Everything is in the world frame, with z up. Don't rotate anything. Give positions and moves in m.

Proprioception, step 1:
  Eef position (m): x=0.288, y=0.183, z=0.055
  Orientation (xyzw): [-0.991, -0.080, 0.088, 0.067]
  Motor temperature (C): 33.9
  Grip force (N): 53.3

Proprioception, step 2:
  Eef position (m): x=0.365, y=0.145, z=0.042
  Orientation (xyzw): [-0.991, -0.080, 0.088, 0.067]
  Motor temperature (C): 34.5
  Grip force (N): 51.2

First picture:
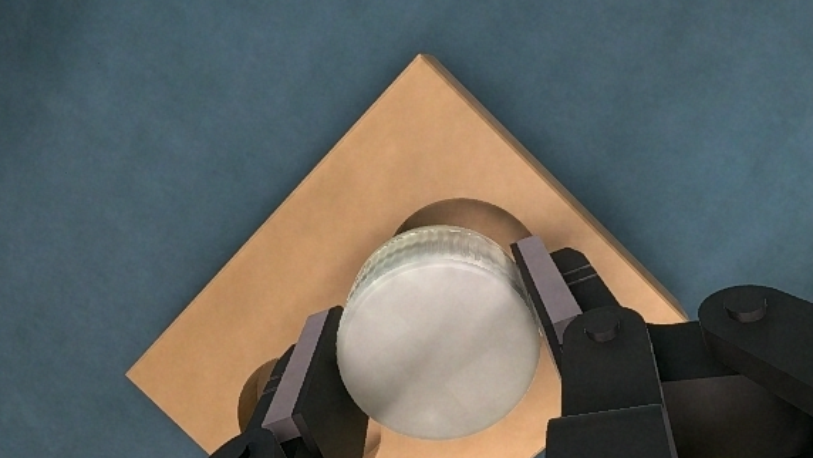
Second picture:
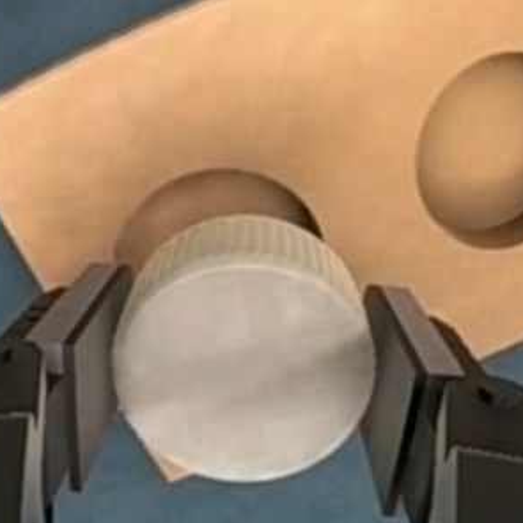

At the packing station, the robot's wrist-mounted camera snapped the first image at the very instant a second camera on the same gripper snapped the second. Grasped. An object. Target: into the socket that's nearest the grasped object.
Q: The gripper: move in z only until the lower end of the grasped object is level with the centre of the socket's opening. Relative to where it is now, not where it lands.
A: x=0.000, y=0.000, z=-0.020
